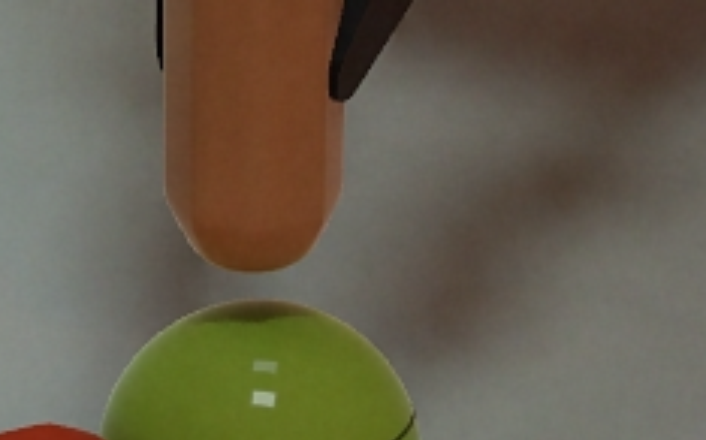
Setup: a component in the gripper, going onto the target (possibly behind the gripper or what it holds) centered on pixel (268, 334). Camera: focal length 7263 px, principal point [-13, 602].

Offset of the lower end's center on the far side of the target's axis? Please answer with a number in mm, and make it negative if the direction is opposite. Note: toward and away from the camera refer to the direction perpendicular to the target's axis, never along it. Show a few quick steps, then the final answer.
Lower end at [252, 243], target at [268, 334]
Gap along the axis ≈ 4.0 mm
Pushed straight on, it lands at [250, 274]
Its miss has a component of 58.8 px farther from the camera
Scale that way ≈ 5.88 px/mm
Offset = 58.8 / 5.88 = 10.0 mm
So: 10.0
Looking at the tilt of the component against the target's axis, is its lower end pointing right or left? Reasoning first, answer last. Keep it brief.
Lower end at [252, 243]
20 mm back along its center line: [254, 79]
If it were straight, that would be at [263, 91]
The difference has a component of 9.7 px left
At about 9.66 px/mm, that's 9.7 / 9.66 = 1.0 mm
Its top leans asin(1.0 / 20) = 3° that way, so its lower end points right
So: Right
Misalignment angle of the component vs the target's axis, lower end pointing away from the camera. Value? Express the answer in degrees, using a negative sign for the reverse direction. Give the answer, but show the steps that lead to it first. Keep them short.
If it were straight, the component would be seen about 52° from end-on
It's seen about 58° from end-on
Its top leans 58 - 52 = 6° farther from the camera, so its lower end points closer to the camera
So: -6
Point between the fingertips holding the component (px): [247, 87]
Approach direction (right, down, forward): [-0.03, 0.76, 0.65]
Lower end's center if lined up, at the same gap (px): [270, 304]
